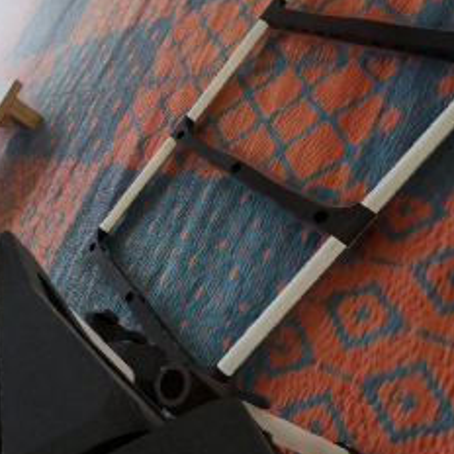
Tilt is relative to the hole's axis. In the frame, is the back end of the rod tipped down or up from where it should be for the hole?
up
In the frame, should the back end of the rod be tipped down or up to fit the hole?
down
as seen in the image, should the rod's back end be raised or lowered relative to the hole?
it should be lowered.
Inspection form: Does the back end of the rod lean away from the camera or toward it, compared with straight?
The back end leans 17° toward the camera.
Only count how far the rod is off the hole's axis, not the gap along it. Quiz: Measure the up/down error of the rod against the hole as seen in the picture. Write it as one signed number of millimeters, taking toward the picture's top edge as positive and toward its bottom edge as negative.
-7.0 mm
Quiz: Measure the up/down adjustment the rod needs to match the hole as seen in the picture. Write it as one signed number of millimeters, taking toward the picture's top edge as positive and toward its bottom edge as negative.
+7.0 mm
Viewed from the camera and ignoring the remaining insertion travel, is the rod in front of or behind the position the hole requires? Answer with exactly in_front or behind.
behind
